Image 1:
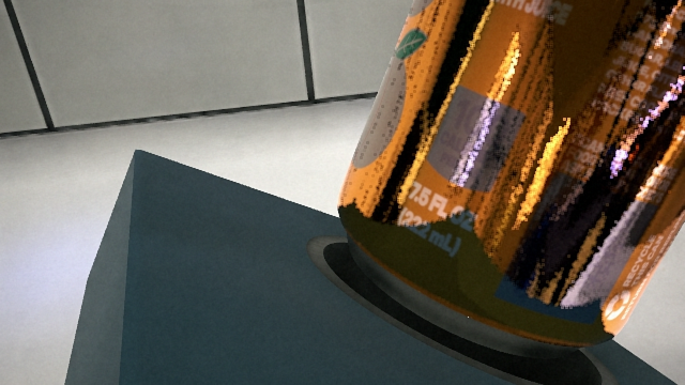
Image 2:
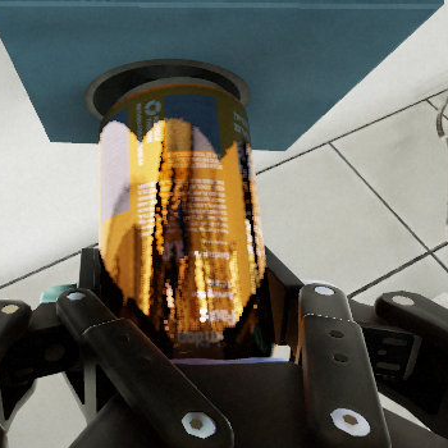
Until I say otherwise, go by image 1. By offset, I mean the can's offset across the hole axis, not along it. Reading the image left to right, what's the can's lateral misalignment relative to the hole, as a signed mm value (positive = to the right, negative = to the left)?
-1 mm
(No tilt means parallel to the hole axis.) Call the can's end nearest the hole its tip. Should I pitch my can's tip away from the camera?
No.
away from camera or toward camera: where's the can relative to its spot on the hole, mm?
toward camera, 2 mm
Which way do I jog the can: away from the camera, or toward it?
away
